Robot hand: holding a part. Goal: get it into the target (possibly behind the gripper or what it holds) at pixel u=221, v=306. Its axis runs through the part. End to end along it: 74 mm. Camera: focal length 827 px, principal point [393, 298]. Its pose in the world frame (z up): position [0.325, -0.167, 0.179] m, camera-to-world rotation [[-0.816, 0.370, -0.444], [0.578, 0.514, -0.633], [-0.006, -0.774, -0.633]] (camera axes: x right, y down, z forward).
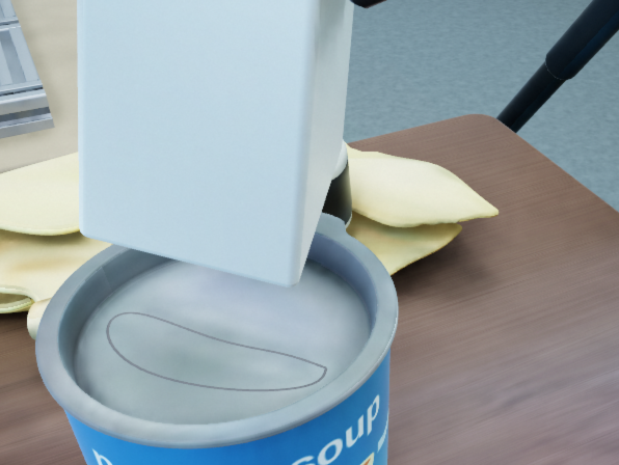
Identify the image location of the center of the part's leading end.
[221, 189]
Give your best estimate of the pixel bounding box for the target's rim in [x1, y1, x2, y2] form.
[58, 219, 377, 423]
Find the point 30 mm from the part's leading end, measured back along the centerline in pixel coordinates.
[228, 36]
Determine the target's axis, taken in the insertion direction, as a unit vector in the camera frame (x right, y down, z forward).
[0.01, 0.77, 0.63]
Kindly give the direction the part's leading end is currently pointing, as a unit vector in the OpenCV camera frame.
[-0.19, 0.63, 0.76]
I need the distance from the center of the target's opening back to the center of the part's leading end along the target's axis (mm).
24.9 mm
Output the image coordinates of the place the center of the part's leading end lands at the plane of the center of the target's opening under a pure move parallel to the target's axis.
[239, 302]
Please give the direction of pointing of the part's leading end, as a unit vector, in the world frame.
[0.05, -0.27, -0.96]
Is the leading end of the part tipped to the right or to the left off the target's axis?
left
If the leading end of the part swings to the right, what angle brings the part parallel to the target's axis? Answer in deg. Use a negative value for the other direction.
8
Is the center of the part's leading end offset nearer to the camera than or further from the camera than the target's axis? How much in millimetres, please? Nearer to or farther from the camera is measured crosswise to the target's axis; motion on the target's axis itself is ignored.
further, 0.3 mm
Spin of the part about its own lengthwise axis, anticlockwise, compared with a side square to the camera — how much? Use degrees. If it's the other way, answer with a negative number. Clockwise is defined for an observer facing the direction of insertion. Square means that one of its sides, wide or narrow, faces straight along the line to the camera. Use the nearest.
-15
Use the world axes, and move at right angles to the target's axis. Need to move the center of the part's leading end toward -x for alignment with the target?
no
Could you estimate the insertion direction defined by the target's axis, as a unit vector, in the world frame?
[0.00, 0.00, -1.00]
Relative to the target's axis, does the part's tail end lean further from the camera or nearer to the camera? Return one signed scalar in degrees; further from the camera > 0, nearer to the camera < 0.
-14
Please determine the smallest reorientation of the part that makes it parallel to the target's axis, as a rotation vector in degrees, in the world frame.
[15, 3, 0]
